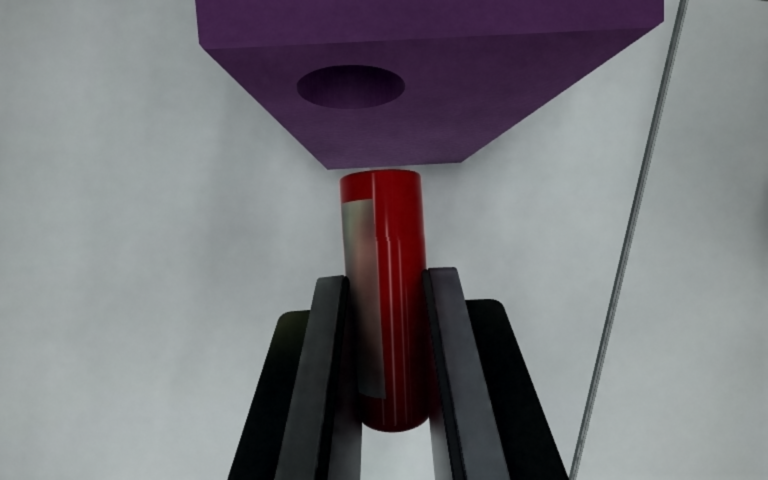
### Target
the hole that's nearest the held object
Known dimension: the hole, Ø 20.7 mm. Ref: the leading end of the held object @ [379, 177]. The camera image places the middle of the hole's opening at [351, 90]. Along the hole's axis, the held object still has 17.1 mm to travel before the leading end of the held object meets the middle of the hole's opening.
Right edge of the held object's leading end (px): [420, 175]
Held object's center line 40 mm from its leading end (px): [392, 380]
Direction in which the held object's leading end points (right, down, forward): [-0.06, -1.00, -0.01]
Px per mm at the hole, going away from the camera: 2.1
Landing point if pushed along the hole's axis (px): [375, 88]
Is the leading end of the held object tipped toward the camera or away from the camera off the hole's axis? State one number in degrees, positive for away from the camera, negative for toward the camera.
+3
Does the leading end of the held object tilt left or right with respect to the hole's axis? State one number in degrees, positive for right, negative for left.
0
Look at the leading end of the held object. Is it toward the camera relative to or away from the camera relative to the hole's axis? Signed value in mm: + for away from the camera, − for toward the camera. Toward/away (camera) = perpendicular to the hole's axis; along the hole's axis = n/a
-0.4
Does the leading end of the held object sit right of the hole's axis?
Yes
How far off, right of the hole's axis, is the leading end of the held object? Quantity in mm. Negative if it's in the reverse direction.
+4.5
